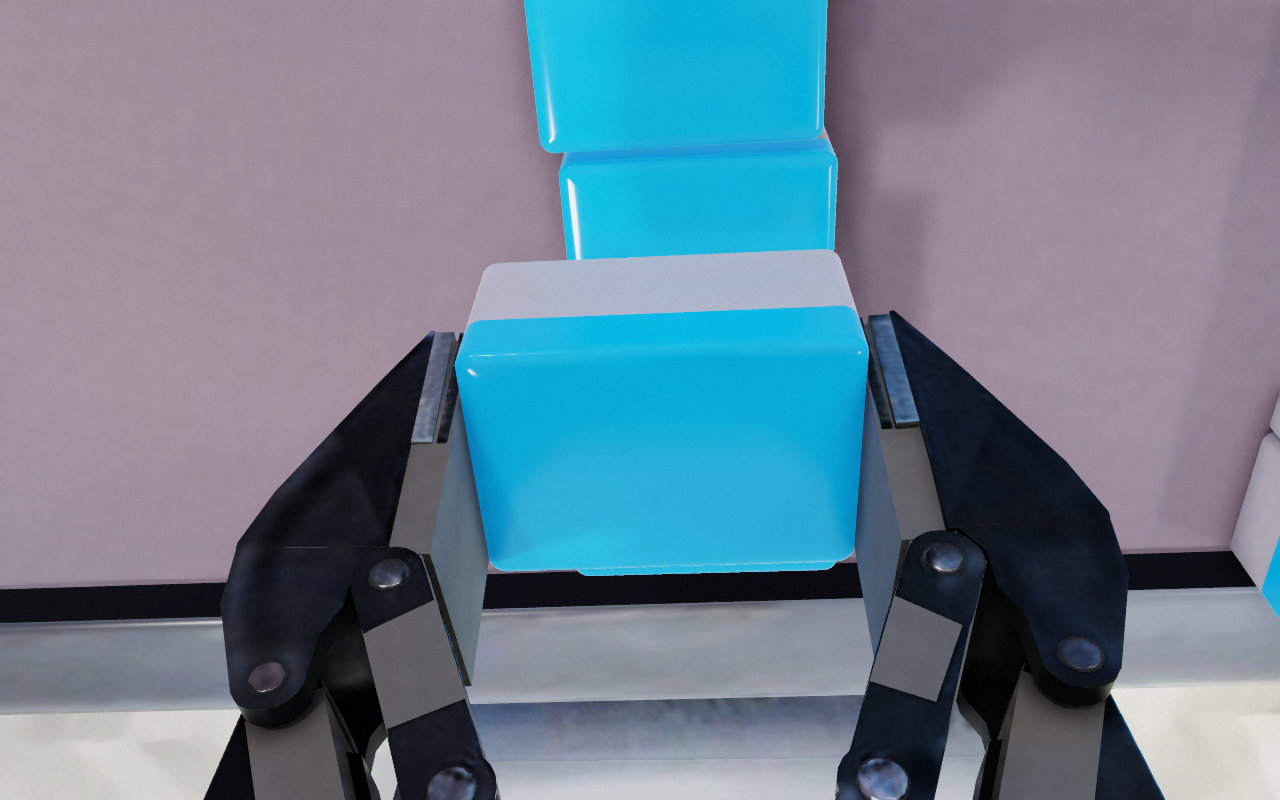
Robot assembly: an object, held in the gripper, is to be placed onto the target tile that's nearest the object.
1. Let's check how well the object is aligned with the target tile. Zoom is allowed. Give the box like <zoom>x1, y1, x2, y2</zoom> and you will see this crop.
<zoom>310, 0, 950, 640</zoom>
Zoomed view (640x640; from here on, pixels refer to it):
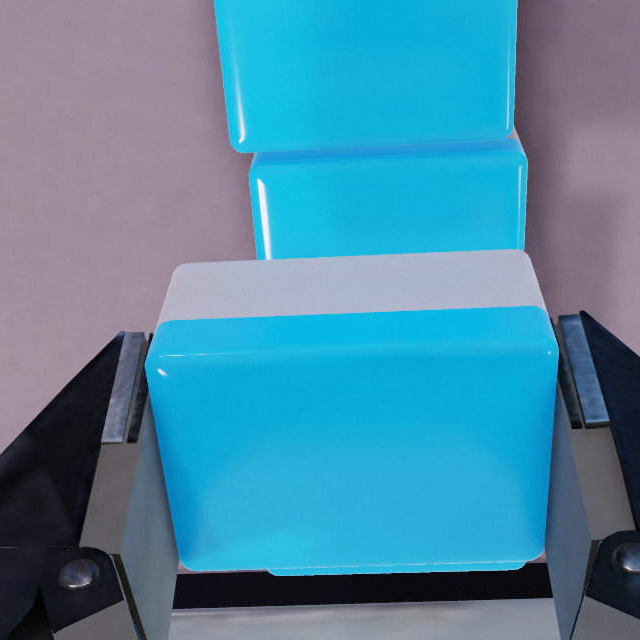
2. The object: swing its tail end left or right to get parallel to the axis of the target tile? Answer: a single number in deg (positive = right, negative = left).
-1
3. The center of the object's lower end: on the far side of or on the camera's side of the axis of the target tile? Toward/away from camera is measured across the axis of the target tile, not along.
camera's side
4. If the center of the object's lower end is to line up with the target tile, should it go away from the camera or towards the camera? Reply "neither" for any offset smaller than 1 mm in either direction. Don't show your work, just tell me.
away
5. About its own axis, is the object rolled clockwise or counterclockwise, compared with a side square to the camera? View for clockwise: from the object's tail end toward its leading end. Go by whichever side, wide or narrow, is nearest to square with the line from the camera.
counterclockwise
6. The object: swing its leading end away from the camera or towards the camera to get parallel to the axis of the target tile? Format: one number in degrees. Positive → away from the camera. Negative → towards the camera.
2
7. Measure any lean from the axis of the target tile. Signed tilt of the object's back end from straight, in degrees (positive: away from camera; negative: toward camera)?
+2°
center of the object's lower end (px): [355, 361]
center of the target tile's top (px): [389, 252]
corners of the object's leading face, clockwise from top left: [171, 260], [530, 244], [519, 452], [202, 462]
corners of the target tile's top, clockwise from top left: [246, 165], [529, 153], [521, 332], [264, 341]
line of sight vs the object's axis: 31 degrees
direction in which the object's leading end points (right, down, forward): [0.02, -0.55, 0.83]
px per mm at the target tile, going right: 5.3
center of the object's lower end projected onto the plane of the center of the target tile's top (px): [357, 241]
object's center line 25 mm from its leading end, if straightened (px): [353, 454]
